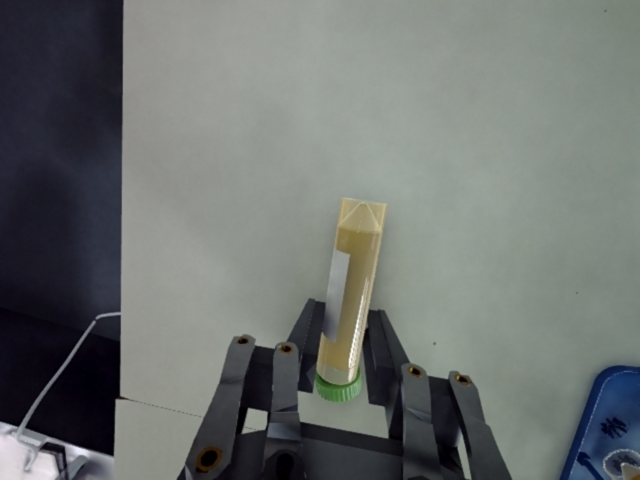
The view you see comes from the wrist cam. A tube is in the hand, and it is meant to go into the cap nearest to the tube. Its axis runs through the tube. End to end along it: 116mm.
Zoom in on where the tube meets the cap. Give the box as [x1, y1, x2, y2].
[180, 190, 460, 470]
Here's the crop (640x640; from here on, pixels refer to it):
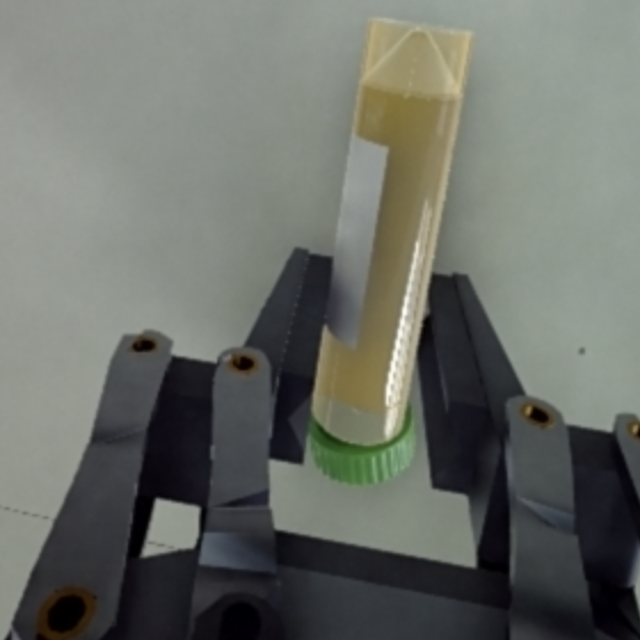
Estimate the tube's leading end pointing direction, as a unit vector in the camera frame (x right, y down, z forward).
[-0.13, 0.97, 0.21]
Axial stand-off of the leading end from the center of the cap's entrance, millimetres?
10.2 mm
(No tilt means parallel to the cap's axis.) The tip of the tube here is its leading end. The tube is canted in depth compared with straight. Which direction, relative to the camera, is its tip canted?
Away from the camera
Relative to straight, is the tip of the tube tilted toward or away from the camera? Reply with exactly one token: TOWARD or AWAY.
AWAY
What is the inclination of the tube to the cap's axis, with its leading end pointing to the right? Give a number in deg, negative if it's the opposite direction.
-14
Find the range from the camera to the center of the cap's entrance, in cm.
21.3 cm
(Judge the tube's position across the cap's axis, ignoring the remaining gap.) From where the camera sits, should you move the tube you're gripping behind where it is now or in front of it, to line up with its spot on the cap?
Behind
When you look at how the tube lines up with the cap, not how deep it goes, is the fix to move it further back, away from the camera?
Yes
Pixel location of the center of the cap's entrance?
[359, 415]
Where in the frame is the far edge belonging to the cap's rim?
[356, 387]
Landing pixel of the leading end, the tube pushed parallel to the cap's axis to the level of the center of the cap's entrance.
[360, 441]
